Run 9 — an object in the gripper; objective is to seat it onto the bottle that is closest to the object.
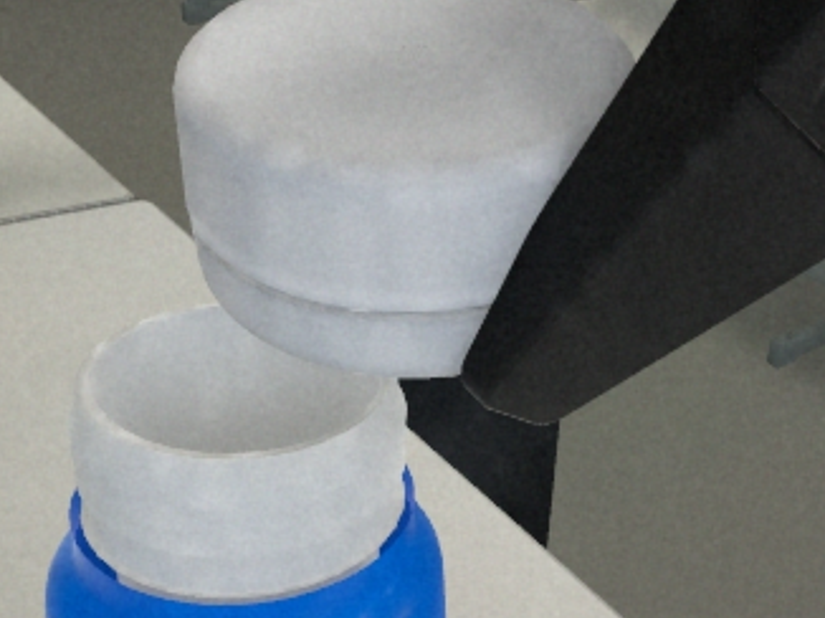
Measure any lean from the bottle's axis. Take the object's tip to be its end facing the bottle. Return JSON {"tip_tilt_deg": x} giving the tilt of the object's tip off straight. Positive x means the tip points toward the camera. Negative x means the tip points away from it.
{"tip_tilt_deg": -9}
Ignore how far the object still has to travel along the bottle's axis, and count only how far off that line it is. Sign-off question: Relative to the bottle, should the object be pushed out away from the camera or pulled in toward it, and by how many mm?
Out away from the camera, 9 mm
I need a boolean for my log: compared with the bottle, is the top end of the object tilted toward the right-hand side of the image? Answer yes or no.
no
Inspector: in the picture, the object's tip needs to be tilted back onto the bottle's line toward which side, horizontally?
Left
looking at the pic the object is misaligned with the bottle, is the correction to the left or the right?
to the left
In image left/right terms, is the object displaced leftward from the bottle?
No
